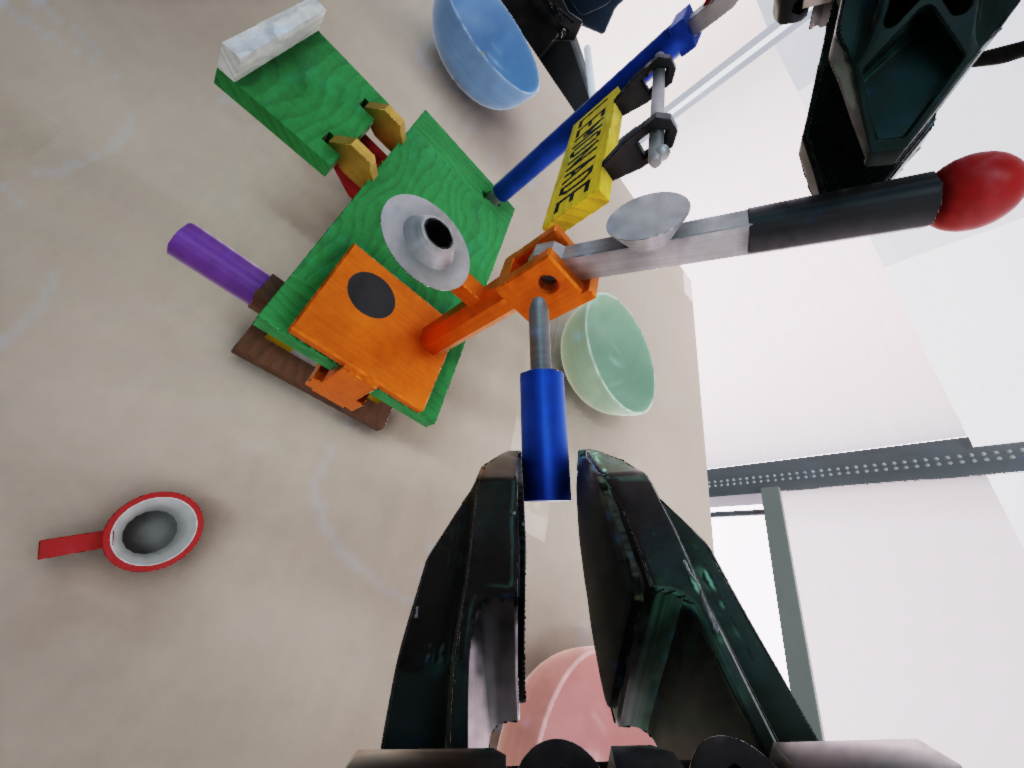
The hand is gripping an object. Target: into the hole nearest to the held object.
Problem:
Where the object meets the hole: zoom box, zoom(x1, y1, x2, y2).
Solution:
zoom(430, 220, 650, 440)
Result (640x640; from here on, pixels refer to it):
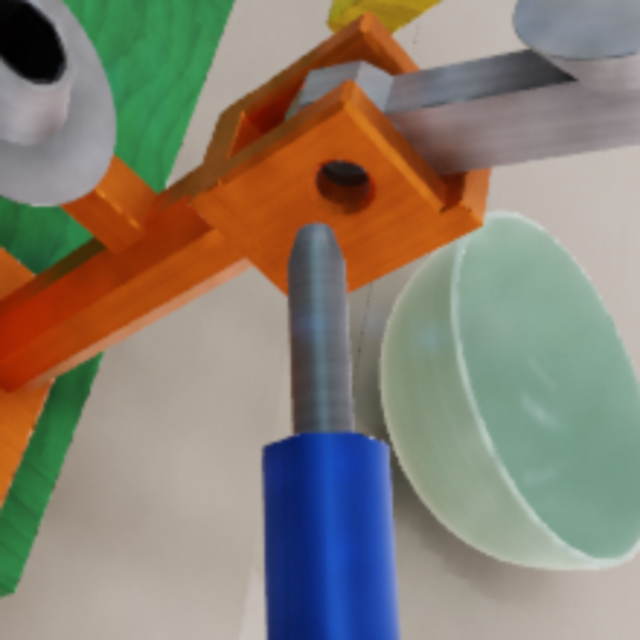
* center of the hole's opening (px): (341, 186)
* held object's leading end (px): (314, 230)
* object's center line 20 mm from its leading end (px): (322, 410)
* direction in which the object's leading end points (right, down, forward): [-0.02, -0.95, 0.31]
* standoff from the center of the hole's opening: 1.6 cm
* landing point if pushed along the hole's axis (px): (342, 129)

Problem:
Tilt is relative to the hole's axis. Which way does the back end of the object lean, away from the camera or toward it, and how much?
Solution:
Away from the camera, 15 degrees.

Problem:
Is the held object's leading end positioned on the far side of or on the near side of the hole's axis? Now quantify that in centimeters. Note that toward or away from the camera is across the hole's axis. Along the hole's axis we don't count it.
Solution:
0.8 cm to the near side

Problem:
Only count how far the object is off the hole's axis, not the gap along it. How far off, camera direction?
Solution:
8 mm too close to the camera.

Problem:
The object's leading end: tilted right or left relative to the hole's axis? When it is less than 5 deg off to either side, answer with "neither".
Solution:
left

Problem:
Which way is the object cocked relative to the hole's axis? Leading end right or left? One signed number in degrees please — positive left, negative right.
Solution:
15
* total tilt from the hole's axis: 21 deg
